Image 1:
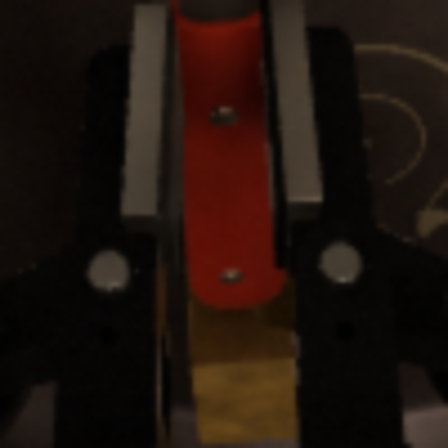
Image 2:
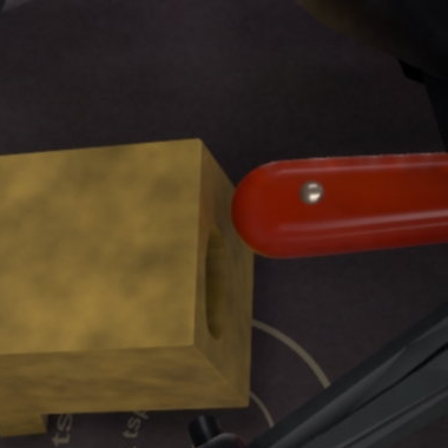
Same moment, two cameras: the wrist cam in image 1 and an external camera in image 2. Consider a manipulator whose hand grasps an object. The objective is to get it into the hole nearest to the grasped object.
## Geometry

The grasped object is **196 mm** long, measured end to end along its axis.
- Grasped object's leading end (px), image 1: (238, 296)
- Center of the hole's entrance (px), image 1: (307, 299)
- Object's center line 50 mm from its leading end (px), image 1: (228, 155)
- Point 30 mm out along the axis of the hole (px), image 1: (313, 227)
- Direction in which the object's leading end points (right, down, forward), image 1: [0.03, 0.63, 0.77]
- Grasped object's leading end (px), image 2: (231, 213)
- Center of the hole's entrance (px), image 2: (215, 281)
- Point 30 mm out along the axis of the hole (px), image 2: (368, 272)
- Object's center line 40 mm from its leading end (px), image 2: (437, 197)
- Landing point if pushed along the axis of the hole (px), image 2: (218, 214)
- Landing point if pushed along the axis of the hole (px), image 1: (238, 302)
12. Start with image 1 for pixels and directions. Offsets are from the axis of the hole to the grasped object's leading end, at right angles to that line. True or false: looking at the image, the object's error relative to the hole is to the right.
False
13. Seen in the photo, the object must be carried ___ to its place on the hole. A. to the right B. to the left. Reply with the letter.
A
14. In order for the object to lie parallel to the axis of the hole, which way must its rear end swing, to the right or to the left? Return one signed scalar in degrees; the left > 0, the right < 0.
-1.2
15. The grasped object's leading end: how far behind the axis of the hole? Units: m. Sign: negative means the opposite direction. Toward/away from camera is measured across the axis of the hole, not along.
-0.0011
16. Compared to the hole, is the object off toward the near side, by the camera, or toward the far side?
Toward the near side, 1.1 mm.
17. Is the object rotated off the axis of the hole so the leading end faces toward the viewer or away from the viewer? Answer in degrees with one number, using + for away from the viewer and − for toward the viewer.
-1.7
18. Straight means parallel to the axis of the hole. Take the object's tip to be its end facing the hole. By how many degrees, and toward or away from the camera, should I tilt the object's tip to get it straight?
1.7 degrees, away from the camera.
